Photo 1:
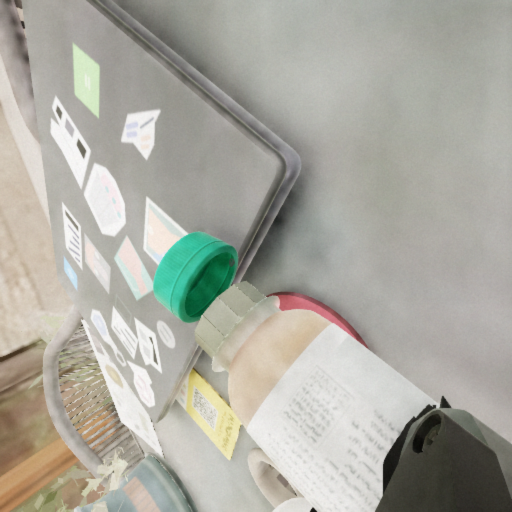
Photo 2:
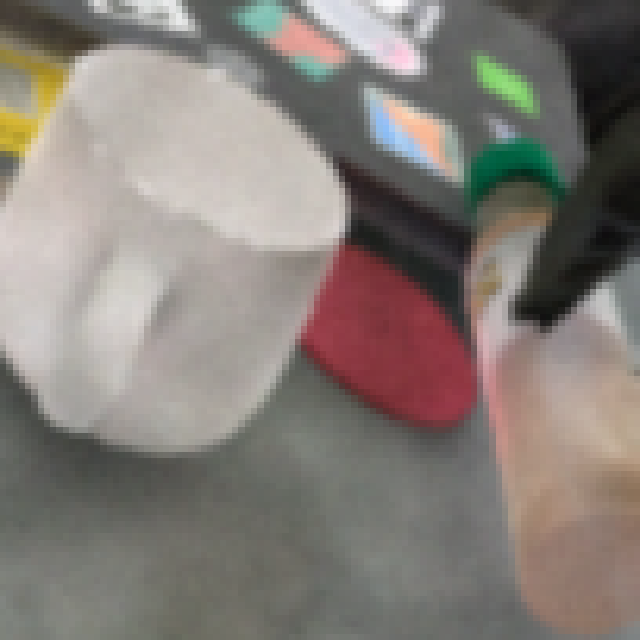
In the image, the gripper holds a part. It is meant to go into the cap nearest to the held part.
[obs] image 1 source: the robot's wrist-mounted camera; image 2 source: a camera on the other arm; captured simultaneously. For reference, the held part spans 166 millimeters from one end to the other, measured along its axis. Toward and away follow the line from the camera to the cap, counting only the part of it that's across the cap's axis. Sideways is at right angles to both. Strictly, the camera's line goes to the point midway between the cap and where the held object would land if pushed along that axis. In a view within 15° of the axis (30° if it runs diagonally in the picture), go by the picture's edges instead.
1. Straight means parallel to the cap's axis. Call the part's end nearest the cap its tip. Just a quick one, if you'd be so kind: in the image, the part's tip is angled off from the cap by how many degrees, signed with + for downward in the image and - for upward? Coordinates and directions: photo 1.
-8°
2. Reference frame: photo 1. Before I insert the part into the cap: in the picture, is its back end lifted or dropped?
Dropped
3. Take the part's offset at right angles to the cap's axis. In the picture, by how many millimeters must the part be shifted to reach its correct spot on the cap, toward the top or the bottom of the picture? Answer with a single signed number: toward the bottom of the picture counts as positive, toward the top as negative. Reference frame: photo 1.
-7 mm
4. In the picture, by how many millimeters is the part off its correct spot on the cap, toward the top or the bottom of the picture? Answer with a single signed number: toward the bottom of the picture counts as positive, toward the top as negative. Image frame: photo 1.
+7 mm
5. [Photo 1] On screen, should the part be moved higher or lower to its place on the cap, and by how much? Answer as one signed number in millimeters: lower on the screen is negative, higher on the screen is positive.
+7 mm
